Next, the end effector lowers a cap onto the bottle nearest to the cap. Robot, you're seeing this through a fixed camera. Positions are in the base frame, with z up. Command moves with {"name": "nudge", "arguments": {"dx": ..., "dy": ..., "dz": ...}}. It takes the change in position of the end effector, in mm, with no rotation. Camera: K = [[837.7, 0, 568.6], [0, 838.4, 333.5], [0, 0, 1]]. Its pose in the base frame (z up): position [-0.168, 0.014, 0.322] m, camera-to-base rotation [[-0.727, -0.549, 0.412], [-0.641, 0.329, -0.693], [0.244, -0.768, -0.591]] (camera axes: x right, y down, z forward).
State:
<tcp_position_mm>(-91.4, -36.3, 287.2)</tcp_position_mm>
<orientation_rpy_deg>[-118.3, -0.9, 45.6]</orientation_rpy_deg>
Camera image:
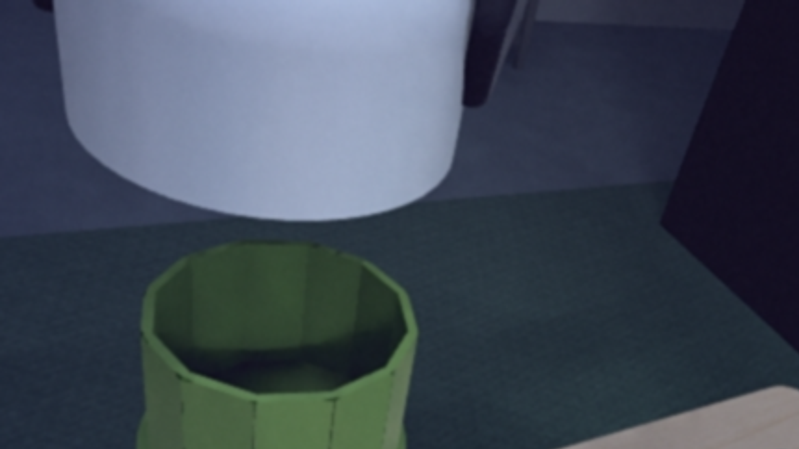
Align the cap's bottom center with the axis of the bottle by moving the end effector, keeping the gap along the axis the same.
{"name": "nudge", "arguments": {"dx": -1.1, "dy": -2.3, "dz": 0.0}}

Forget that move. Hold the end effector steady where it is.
{"name": "nudge", "arguments": {"dx": 0.0, "dy": 0.0, "dz": 0.0}}
